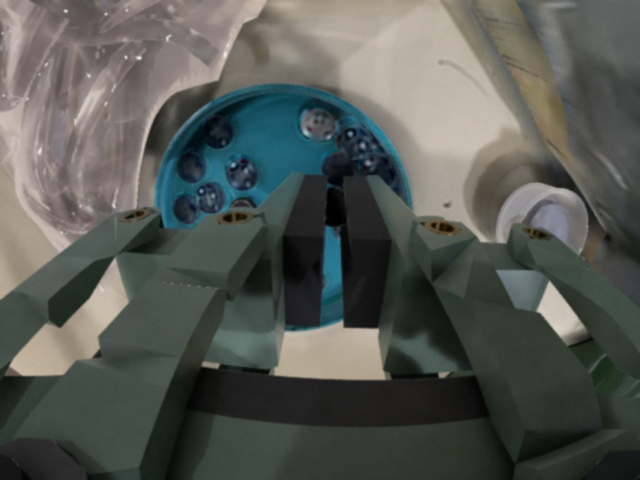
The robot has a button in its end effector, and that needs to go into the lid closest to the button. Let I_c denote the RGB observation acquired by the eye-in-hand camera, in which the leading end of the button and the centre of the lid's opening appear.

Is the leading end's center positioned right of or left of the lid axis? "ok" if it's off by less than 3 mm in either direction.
Right
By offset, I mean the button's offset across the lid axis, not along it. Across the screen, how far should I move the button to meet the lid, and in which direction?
18.6 mm to the left
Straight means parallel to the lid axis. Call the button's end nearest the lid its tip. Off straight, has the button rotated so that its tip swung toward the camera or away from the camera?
Away from the camera
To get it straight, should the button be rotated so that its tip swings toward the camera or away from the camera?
Toward the camera
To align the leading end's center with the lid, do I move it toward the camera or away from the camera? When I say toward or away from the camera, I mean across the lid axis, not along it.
Away
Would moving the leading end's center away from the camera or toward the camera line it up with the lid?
Away
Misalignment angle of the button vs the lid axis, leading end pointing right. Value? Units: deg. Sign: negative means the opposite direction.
2
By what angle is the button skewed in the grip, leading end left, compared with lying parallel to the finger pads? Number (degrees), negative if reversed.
0
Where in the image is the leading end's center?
(334, 206)
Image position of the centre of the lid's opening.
(275, 226)
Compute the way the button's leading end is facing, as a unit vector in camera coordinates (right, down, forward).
[0.03, -0.24, 0.97]
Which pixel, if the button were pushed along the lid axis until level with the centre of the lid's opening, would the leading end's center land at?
(333, 203)
